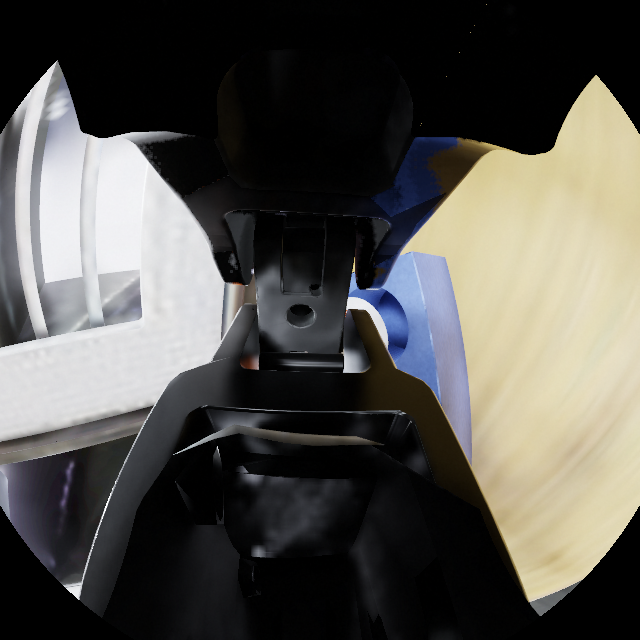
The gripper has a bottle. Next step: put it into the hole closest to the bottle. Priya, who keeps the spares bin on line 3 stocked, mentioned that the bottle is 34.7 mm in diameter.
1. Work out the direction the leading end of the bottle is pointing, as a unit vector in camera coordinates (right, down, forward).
[0.76, -0.16, 0.63]
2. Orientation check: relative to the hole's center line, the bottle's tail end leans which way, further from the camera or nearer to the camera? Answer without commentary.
further
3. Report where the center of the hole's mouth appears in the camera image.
(370, 327)
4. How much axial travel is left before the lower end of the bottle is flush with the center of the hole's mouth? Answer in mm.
10 mm
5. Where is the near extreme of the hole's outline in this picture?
(406, 315)
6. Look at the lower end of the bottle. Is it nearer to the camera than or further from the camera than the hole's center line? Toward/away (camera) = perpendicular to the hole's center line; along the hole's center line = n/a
further
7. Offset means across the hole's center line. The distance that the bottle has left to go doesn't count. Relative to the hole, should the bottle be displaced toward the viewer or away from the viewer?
Toward the viewer
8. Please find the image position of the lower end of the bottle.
(356, 336)
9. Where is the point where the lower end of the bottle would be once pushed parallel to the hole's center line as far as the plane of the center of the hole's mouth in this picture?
(369, 332)
